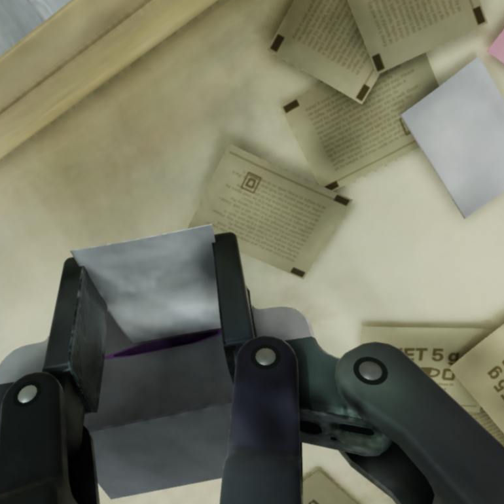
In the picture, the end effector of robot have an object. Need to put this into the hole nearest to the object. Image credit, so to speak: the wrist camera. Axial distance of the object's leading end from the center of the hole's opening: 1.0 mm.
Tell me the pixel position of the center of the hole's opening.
(165,344)
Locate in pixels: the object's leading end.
(184,334)
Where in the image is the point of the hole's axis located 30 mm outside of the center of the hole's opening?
(139,285)
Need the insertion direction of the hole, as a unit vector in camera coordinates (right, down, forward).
[0.25, 0.78, 0.58]
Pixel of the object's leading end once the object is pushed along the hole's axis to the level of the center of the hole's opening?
(184,336)
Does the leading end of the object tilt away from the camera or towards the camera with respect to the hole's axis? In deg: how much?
14° away
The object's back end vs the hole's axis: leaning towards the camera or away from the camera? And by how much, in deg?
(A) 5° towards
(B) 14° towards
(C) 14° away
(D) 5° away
B
